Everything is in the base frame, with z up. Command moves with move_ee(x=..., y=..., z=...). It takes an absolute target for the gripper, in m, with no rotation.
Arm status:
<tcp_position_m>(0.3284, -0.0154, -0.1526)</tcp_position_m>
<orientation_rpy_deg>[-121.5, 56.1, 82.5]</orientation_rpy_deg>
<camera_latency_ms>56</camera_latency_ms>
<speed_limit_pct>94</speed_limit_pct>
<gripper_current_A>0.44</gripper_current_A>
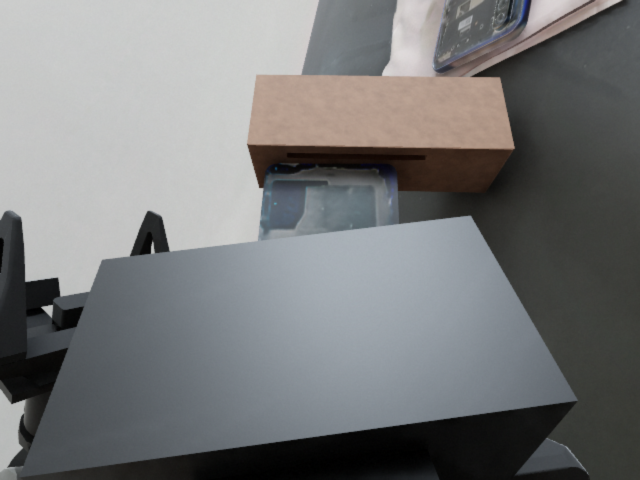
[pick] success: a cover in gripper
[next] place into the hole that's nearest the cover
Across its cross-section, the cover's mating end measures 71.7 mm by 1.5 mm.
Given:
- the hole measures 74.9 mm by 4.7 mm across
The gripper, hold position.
move_ee(x=0.3284, y=-0.0154, z=-0.1526)
